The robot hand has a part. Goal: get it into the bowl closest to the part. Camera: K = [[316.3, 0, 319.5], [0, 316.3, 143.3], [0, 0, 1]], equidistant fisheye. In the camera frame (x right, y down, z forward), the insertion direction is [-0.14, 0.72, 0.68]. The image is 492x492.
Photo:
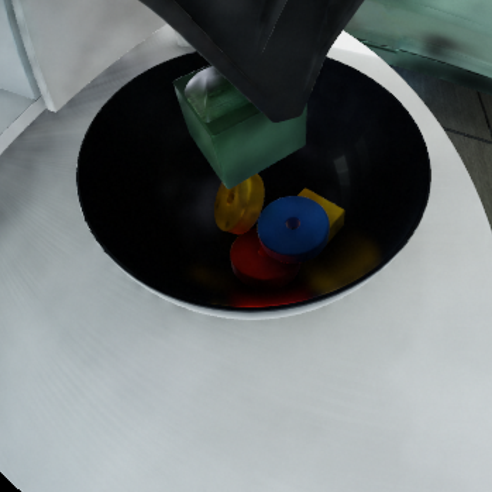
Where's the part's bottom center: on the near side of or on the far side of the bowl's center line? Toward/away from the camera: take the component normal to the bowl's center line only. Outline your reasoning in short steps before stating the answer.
Bottom at (245, 139), bowl at (252, 125)
Gap along the axis ≈ 3.7 mm
Pushed straight in, it lands at (245, 145)
Its miss has a component of 20.6 px to the near side
Scale that way ≈ 1.48 px/mm
Offset = 20.6 / 1.48 = 13.9 mm
=> Near side
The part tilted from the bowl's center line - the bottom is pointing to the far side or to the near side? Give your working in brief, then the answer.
If it were straight, the part would be seen about 47° from end-on
It's seen about 43° from end-on
Its rear end leans 47 - 43 = 4° to the near side, so its bottom points to the far side
=> Far side
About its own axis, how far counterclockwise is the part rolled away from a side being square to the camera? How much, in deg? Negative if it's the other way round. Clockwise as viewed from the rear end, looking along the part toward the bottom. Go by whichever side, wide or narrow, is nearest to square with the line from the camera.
23
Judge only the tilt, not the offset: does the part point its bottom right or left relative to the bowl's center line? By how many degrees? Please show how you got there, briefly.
Bottom at (245, 139)
20 mm back along its center line: (239, 104)
If it were straight, that would be at (244, 101)
The difference has a component of 5.2 px left
At about 2.58 px/mm, that's 5.2 / 2.58 = 2.0 mm
Its rear end leans asin(2.0 / 20) = 6° that way, so its bottom points right
=> 6° right
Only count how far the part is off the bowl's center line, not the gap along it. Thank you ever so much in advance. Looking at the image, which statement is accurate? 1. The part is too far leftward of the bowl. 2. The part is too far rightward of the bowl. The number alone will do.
1
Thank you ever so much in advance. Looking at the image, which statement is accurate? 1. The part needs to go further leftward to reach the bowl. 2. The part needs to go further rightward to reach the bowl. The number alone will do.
2
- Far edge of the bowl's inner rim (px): (252, 45)
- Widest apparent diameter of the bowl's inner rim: 348 px
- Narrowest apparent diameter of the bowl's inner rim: 258 px
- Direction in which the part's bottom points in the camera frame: [-0.05, 0.66, 0.75]
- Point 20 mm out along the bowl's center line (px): (252, 89)
